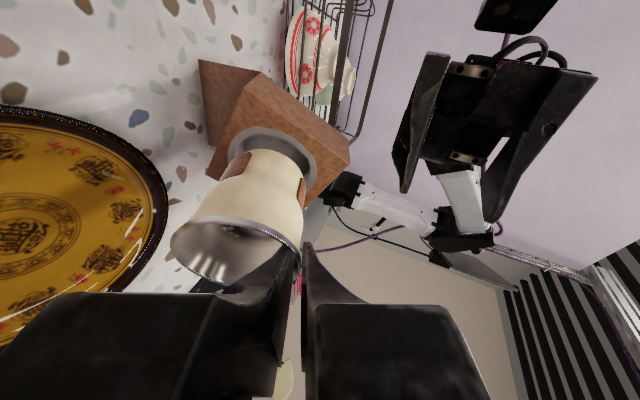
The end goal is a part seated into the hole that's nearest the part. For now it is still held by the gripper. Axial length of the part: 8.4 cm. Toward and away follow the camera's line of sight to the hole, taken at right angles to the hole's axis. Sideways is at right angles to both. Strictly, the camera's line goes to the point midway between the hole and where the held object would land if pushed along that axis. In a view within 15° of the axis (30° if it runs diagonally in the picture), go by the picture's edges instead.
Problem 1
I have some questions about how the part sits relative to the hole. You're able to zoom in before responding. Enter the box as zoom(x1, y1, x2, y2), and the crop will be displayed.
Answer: zoom(180, 50, 420, 290)
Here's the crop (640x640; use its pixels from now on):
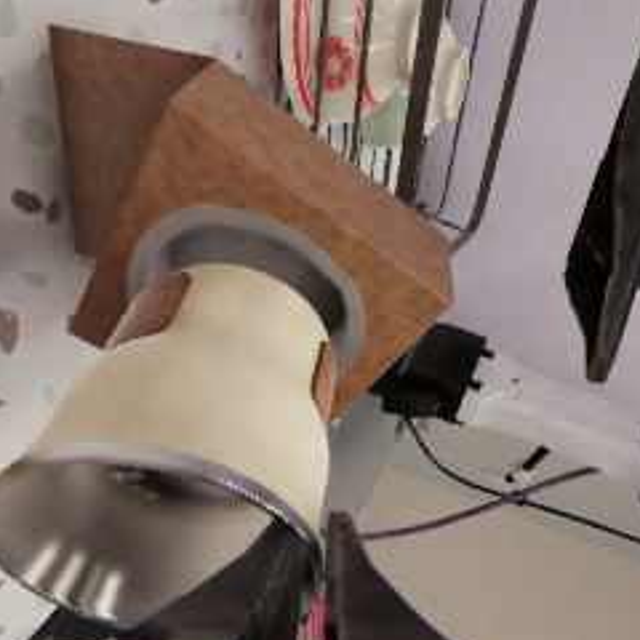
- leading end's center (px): [237, 345]
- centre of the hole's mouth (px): [247, 317]
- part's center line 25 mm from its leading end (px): [219, 395]
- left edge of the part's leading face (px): [143, 308]
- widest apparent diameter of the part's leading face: 195 px
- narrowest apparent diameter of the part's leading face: 143 px
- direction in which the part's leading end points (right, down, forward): [0.05, -0.68, 0.73]
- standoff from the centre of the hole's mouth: 11.7 mm
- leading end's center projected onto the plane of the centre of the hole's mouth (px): [245, 325]

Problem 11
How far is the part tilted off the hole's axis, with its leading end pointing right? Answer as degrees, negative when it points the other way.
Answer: -1

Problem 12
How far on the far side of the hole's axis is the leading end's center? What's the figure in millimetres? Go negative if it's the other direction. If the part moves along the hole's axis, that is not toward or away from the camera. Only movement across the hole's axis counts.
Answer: 4.1

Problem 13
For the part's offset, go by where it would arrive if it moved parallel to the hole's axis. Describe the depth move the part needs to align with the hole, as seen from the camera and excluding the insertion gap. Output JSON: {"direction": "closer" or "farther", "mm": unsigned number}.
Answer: {"direction": "closer", "mm": 4.1}
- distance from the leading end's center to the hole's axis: 4.1 mm
